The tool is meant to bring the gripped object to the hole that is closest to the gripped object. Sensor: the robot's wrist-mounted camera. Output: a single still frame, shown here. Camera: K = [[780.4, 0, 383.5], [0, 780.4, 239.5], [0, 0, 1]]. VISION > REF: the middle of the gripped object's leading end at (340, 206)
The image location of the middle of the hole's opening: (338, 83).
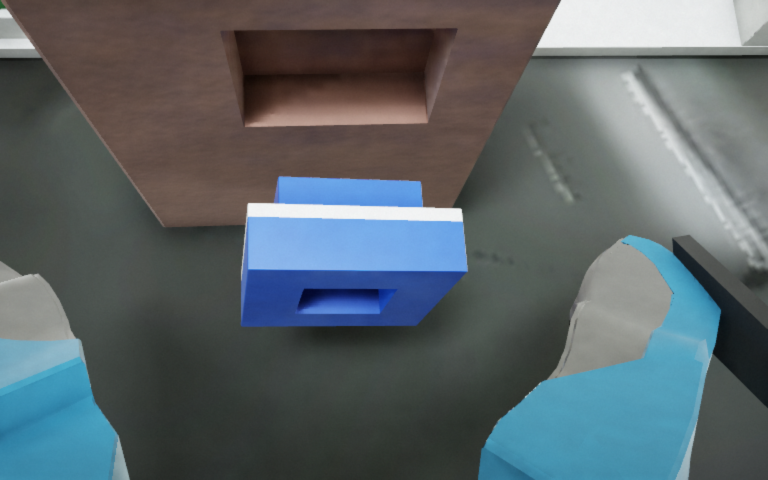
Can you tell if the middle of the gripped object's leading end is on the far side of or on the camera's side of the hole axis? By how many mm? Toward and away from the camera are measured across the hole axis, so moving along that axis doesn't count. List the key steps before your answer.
Leading end at (340, 206), hole at (338, 83)
Gap along the axis ≈ 22.0 mm
Pushed straight in, it lands at (336, 118)
Its miss has a component of 35.2 px away from the camera
Scale that way ≈ 1.89 px/mm
Offset = 35.2 / 1.89 = 18.6 mm
Final answer: far side, 18.6 mm

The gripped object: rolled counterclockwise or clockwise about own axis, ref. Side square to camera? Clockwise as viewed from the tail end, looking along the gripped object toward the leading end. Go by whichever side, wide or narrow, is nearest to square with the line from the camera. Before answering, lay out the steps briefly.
Across its leading end, its midline runs from (273, 204) to (405, 208)
Square to the camera, that would run from (273, 208) to (407, 204)
So it's rolled about 9° clockwise
Final answer: clockwise

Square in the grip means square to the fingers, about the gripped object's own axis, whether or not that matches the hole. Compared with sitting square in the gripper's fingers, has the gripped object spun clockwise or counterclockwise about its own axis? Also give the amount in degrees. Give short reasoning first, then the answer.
Across its leading end, its midline runs from (273, 204) to (405, 208)
Square in the fingers, that would run from (273, 208) to (407, 204)
So it's rolled about 9° clockwise
Final answer: clockwise, 9°

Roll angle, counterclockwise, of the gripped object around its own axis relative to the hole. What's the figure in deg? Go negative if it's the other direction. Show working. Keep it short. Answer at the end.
Across its leading end, its midline runs from (273, 204) to (405, 208)
Matched to the hole, that would run from (273, 208) to (406, 204)
So it's rolled about 7° clockwise
Final answer: -7

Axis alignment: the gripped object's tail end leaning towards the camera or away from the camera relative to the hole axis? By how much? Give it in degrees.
towards, 5°

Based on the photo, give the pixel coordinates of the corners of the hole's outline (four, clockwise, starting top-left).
(219, 30), (458, 28), (427, 123), (243, 126)

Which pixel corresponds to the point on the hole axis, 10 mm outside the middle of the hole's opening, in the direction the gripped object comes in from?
(340, 126)

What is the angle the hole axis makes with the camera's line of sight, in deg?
64°

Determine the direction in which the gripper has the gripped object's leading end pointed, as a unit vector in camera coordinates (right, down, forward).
[-0.06, -0.94, 0.35]

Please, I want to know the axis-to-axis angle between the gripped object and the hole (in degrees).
5°
